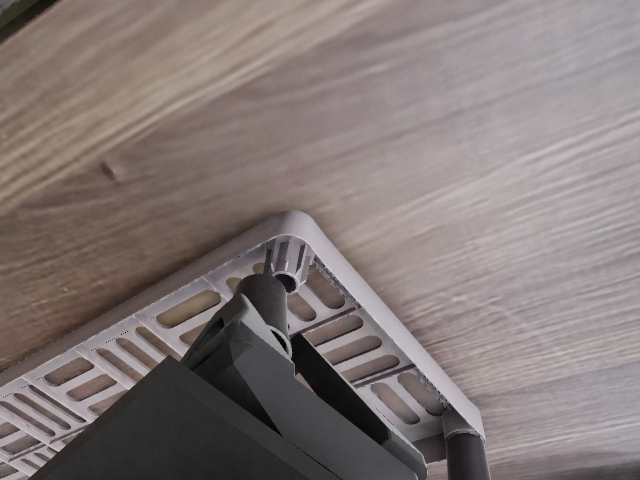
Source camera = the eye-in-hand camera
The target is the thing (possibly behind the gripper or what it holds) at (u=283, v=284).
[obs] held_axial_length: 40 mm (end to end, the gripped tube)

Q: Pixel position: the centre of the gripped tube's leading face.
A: (260, 294)
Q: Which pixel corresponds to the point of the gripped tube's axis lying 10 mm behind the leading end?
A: (259, 307)
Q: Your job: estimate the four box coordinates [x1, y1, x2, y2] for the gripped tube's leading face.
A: [234, 271, 286, 315]
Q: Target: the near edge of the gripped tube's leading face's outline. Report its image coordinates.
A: (265, 272)
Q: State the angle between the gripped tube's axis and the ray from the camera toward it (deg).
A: 33°
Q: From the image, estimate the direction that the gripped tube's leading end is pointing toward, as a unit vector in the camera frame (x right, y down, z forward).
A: [-0.04, -0.46, 0.89]
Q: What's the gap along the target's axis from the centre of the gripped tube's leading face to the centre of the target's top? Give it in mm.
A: 4.9 mm
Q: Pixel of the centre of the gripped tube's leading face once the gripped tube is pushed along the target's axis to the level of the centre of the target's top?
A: (262, 286)
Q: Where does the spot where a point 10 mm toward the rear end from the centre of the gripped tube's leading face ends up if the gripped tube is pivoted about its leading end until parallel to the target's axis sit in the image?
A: (256, 310)
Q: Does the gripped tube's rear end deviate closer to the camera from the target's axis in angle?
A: yes
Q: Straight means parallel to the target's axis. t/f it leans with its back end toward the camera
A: true
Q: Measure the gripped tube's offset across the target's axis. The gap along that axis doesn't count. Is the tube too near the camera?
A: No
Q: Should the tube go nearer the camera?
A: Yes
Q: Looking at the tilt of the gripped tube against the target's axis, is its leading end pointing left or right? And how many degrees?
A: left, 5°
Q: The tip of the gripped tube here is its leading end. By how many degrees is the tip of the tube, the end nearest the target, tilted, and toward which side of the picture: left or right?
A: 5° to the left
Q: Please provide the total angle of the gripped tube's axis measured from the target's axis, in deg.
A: 13°
